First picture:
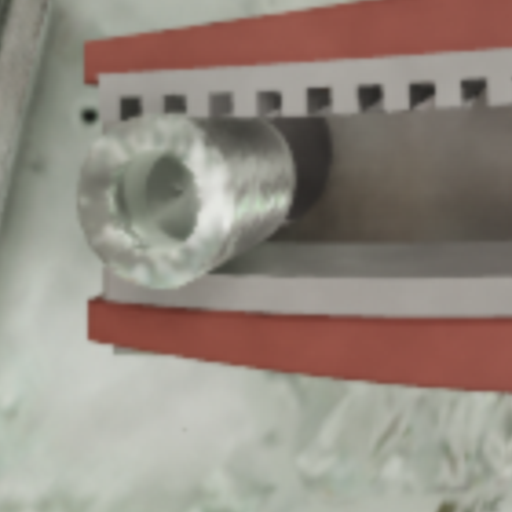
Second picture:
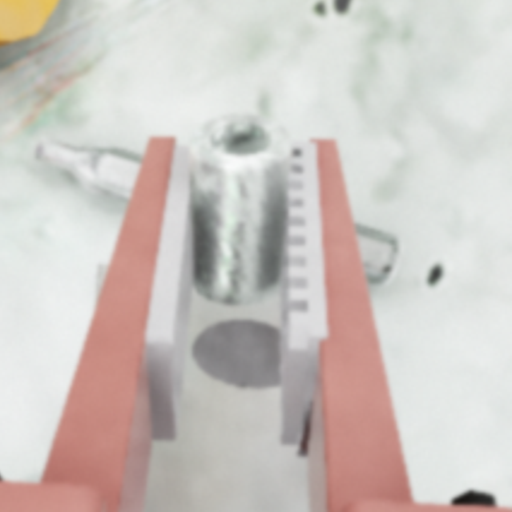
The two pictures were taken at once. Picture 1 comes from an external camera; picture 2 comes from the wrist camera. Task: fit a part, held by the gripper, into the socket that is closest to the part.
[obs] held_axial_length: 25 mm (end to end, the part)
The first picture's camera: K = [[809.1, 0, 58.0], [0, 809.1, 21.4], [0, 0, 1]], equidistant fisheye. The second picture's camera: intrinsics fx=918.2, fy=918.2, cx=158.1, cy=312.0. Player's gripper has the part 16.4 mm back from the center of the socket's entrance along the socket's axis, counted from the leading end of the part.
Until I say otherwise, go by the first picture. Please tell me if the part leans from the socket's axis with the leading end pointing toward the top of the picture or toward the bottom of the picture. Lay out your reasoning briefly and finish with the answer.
Leading end at (238, 178)
20 mm back along its center line: (176, 196)
If it were straight, that would be at (148, 173)
The difference has a component of 19.4 px toward the bottom of the picture
At about 11.97 px/mm, that's 19.4 / 11.97 = 1.6 mm
Its rear end leans asin(1.6 / 20) = 5° that way, so its leading end points toward the top of the picture
Answer: up
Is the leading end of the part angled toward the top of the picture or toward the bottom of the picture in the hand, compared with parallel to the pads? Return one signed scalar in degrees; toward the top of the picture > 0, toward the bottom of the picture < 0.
0
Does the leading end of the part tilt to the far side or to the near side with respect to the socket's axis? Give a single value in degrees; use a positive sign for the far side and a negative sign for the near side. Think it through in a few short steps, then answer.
Leading end at (238, 178)
20 mm back along its center line: (176, 196)
If it were straight, that would be at (148, 173)
The difference has a component of 29.1 px to the near side
At about 10.63 px/mm, that's 29.1 / 10.63 = 2.7 mm
Its rear end leans asin(2.7 / 20) = 8° that way, so its leading end points to the far side
Answer: +8
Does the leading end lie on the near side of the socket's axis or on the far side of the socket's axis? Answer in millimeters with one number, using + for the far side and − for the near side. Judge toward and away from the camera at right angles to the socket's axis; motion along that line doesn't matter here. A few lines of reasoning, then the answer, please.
The first picture: leading end at (238, 178), socket at (269, 152)
The second picture: leading end at (237, 279), socket at (248, 354)
Let g be the gap along the axis, d the offset away from the first picture's camera, and s the offset downward in the first picture
s ≈ 3.3 mm
In the first picture it looks 2.8 mm out along the axis: 0.35 g + 0.94 d - 0.04 s = 2.8
In the second picture it looks 10.8 mm out along the axis: 0.77 g + 0.63 d + 0.01 s = 10.8
Solving: g = 16.4 mm, d = -3.0 mm
Answer: -3.0
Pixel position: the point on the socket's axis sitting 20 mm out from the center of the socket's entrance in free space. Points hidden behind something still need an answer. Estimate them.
(202, 143)
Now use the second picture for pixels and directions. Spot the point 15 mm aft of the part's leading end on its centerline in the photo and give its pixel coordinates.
(239, 200)
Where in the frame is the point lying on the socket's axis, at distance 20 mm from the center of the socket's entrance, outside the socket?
(264, 253)
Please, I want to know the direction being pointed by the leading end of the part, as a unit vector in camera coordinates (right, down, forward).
[0.04, 0.71, 0.70]
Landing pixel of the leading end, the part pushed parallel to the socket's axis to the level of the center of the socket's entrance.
(225, 362)
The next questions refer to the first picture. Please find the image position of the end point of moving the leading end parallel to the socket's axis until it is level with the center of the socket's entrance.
(288, 181)
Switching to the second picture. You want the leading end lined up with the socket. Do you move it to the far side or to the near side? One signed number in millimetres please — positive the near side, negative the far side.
-2.9
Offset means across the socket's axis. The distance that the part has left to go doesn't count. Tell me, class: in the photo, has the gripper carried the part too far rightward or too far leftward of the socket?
It has carried it too far leftward.
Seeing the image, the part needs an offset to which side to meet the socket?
The right
